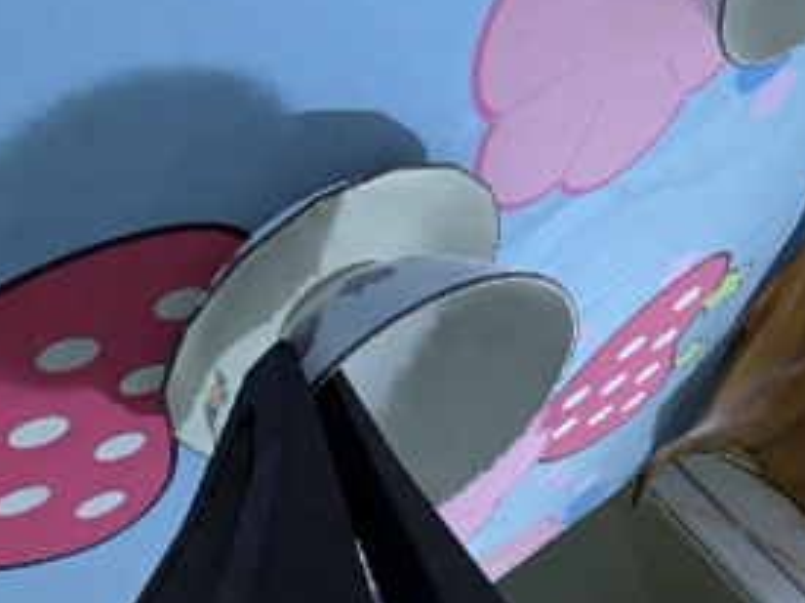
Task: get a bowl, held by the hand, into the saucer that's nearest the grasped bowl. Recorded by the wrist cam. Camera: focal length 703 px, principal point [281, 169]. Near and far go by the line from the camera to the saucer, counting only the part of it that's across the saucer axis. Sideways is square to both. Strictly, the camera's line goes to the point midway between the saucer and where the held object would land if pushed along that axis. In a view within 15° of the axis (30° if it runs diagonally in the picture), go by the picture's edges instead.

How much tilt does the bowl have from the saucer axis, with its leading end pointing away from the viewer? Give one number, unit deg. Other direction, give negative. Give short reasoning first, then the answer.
If it were straight, the bowl would be seen about 61° from end-on
It's seen about 56° from end-on
Its tail end leans 61 - 56 = 5° toward the viewer, so its leading end points away from the viewer
Answer: +5
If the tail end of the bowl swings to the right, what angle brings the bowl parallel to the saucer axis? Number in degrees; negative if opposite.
+1
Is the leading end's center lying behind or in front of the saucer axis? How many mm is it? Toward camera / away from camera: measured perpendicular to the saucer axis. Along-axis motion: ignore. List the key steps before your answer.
Leading end at [343, 319], saucer at [347, 327]
Gap along the axis ≈ 6.3 mm
Pushed straight in, it lands at [331, 302]
Its miss has a component of 29.0 px toward the viewer
Scale that way ≈ 1.77 px/mm
Offset = 29.0 / 1.77 = 16.4 mm
Answer: in front, 16.4 mm
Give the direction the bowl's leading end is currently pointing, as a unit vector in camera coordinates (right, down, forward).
[-0.44, -0.53, 0.73]
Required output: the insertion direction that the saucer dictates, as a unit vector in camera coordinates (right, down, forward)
[-0.49, -0.57, 0.66]
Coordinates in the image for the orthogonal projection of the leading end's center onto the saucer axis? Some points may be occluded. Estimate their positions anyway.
[359, 342]
